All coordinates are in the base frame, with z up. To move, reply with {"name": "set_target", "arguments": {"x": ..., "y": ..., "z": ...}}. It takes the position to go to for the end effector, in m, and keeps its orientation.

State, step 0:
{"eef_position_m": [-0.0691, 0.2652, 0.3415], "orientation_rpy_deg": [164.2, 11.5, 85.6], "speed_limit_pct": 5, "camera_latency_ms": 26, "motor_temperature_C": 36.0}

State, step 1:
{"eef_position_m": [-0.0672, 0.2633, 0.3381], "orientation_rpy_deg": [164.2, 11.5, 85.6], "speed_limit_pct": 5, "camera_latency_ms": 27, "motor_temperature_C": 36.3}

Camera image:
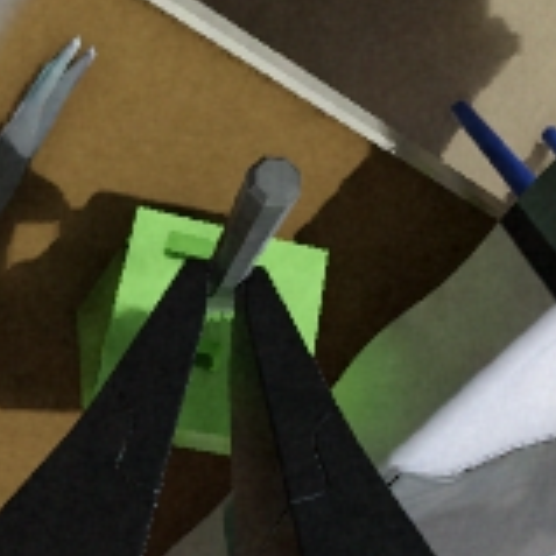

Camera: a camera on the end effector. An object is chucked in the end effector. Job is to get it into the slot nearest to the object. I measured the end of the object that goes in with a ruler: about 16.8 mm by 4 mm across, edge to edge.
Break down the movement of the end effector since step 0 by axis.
[0.0019, -0.0019, -0.0034]

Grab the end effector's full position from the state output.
[-0.0672, 0.2633, 0.3381]
